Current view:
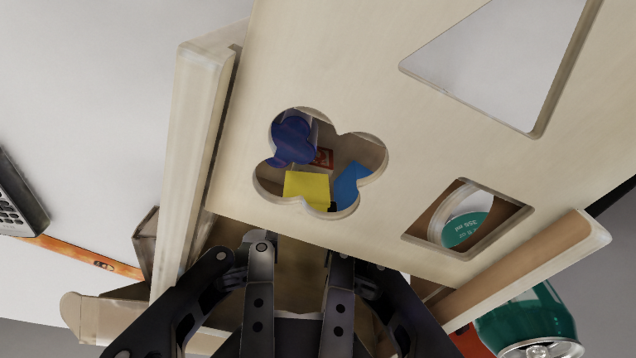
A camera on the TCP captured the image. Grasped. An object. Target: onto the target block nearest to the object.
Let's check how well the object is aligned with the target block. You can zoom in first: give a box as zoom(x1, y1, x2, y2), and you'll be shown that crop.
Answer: zoom(270, 110, 370, 210)
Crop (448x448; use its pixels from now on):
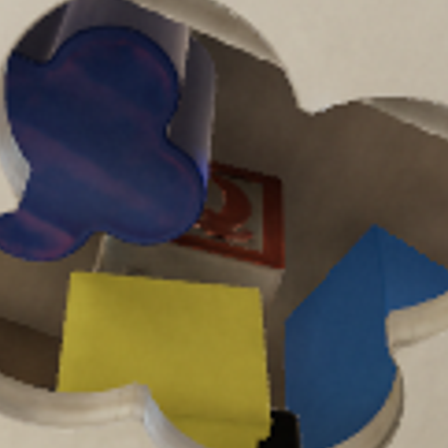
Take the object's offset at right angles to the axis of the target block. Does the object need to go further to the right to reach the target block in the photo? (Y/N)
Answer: Y
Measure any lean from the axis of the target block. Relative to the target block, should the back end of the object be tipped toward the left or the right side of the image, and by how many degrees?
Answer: Toward the left side, 3.5 degrees
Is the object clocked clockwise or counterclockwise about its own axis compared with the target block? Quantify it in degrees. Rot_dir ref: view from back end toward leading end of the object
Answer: Counterclockwise, 6.8°
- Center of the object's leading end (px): (156, 349)
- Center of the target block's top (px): (176, 320)
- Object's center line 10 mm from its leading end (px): (155, 392)
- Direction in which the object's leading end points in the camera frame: [-0.02, -0.64, 0.77]
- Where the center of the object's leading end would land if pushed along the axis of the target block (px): (159, 318)
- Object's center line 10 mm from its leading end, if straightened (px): (151, 389)
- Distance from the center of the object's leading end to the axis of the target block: 2.8 mm
